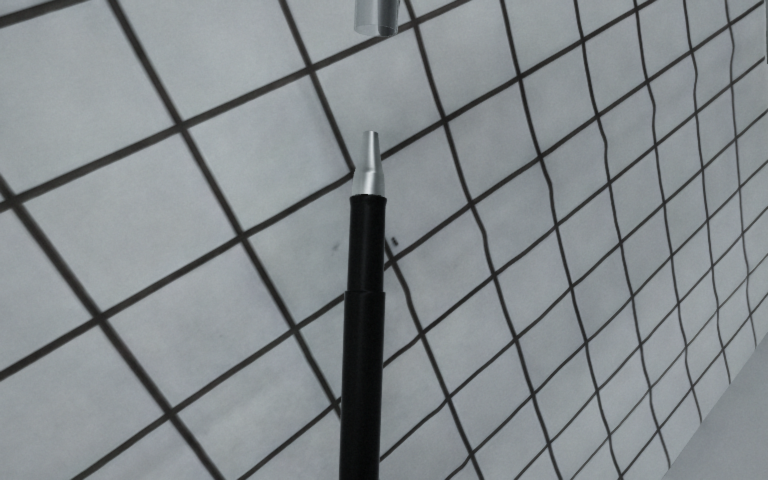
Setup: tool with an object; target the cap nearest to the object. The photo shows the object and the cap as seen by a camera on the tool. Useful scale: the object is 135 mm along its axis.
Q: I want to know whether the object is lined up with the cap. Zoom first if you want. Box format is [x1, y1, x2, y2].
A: [250, 0, 540, 290]
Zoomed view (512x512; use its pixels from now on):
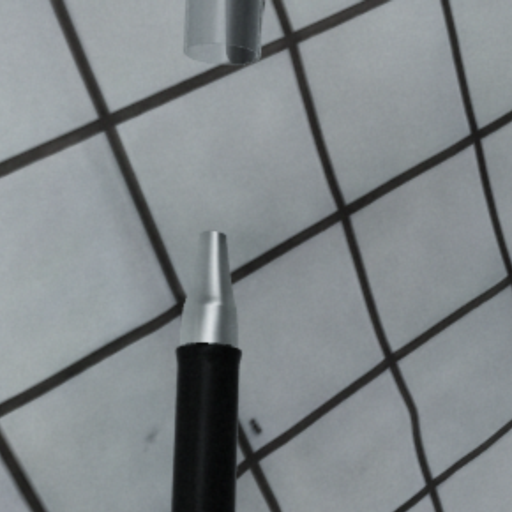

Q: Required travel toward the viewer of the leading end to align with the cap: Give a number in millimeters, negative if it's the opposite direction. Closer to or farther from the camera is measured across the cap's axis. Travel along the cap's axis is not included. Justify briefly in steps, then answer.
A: Leading end at (212, 233), cap at (221, 54)
Gap along the axis ≈ 21.9 mm
Pushed straight in, it lands at (221, 58)
Its miss has a component of 3.4 px away from the viewer
Scale that way ≈ 2.09 px/mm
Offset = 3.4 / 2.09 = 1.6 mm
Answer: 1.6

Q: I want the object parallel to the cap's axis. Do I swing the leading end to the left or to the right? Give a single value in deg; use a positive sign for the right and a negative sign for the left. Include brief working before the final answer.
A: Leading end at (212, 233)
30 mm back along its center line: (205, 462)
If it were straight, that would be at (201, 457)
The difference has a component of 3.6 px to the right
At about 7.56 px/mm, that's 3.6 / 7.56 = 0.5 mm
Its back end leans asin(0.5 / 30) = 1° that way, so its leading end points to the left
Answer: 1

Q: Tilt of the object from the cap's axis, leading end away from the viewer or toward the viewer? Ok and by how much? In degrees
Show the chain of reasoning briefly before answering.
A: If it were straight, the object would be seen about 86° from end-on
It's seen about 74° from end-on
Its back end leans 86 - 74 = 12° toward the viewer, so its leading end points away from the viewer
Answer: away, 12°
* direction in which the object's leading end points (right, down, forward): [0.03, -1.00, 0.07]
